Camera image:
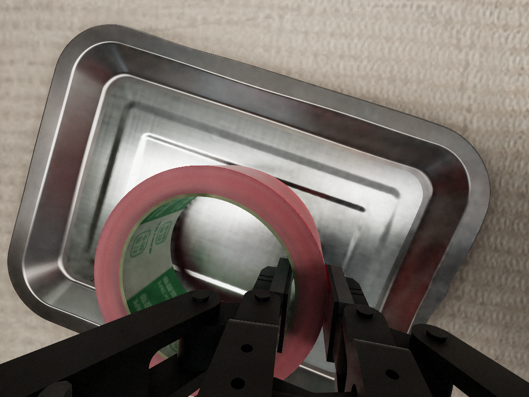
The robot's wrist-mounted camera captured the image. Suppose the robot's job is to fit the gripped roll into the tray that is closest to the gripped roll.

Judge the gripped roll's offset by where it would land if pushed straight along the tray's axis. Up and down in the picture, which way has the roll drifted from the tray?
Down

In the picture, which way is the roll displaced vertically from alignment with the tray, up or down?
Down

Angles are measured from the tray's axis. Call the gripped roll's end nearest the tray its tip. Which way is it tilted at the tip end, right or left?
right

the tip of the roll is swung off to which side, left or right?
right

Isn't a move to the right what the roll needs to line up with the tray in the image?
No
